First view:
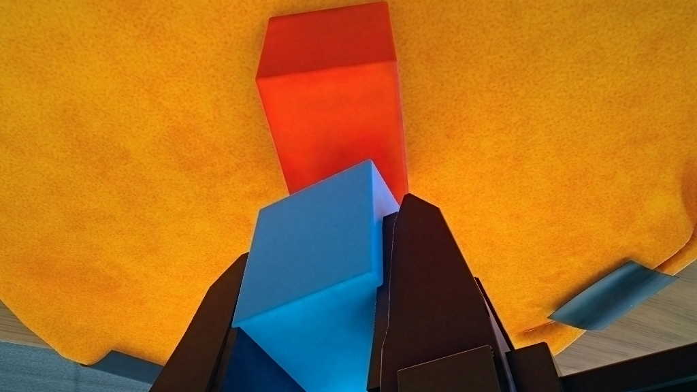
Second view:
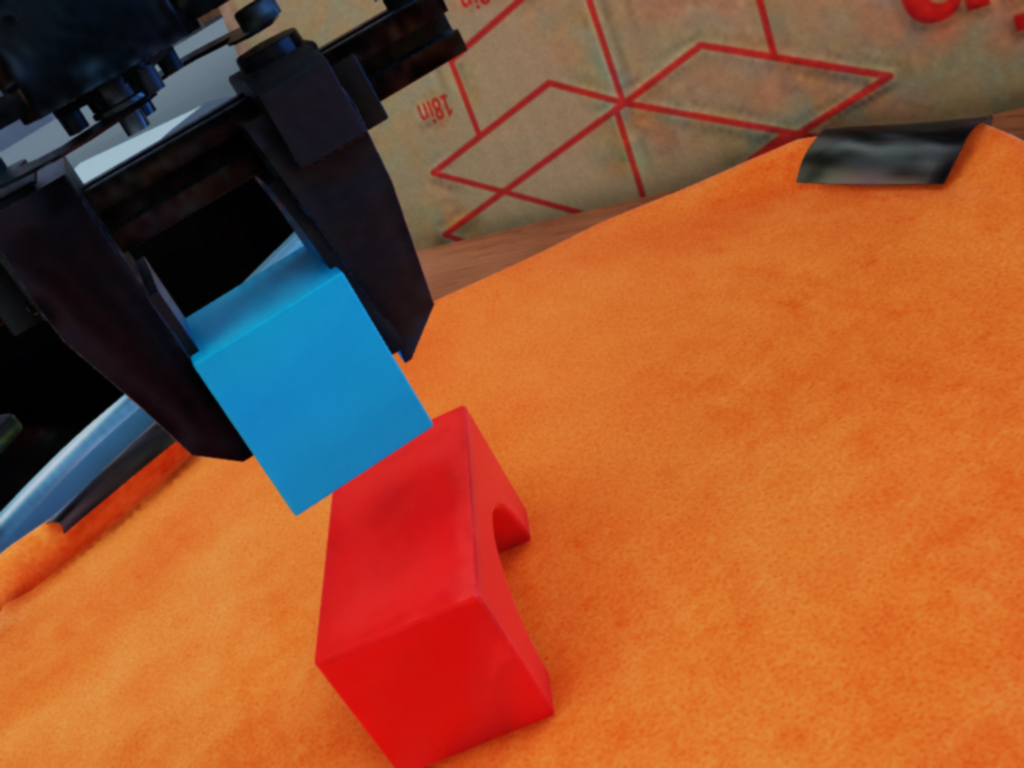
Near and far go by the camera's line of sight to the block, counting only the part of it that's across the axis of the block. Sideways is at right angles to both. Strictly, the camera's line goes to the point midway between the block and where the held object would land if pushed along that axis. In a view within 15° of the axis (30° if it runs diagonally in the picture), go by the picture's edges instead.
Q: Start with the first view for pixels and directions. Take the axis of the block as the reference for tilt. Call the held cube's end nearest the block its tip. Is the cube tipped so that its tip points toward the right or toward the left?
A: Its tip points toward the right.
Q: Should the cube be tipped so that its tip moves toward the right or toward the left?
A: Its tip should move toward the left.
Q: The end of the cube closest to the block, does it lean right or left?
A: It leans right.
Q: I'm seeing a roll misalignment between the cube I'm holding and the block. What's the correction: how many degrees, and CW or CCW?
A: 20° CW
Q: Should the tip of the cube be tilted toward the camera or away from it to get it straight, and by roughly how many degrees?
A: Toward the camera, 5°
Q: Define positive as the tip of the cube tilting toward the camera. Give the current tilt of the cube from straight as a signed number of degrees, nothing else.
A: -5
